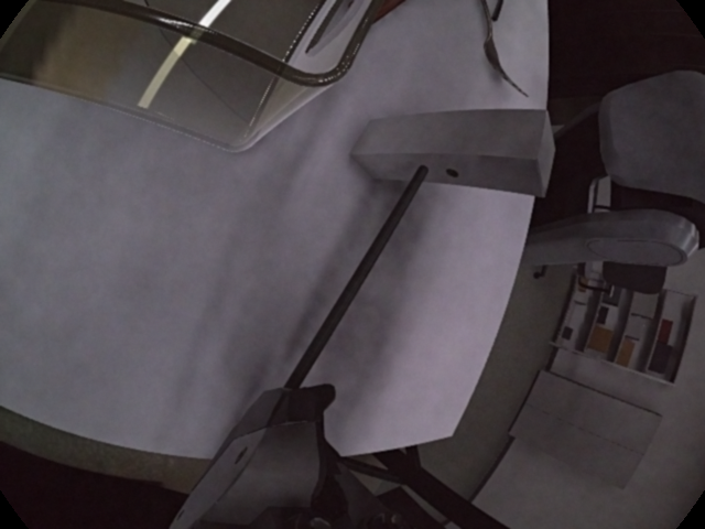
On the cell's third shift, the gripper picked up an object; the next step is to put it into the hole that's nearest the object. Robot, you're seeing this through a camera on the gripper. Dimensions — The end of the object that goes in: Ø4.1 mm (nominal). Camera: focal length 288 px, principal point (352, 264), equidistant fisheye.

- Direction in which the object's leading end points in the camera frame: [0.52, -0.85, 0.11]
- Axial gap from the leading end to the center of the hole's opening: 0.0066 m
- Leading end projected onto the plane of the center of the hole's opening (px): (431, 153)
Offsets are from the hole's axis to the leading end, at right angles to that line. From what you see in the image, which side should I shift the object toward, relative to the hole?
The right
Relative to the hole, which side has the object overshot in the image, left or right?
Left
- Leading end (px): (425, 166)
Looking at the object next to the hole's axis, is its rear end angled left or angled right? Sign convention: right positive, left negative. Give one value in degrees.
-3.6
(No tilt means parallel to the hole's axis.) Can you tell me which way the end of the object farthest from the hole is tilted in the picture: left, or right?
Left
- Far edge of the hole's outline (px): (450, 176)
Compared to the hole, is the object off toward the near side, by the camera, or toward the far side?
Toward the near side, 6.2 mm.
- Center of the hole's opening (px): (452, 173)
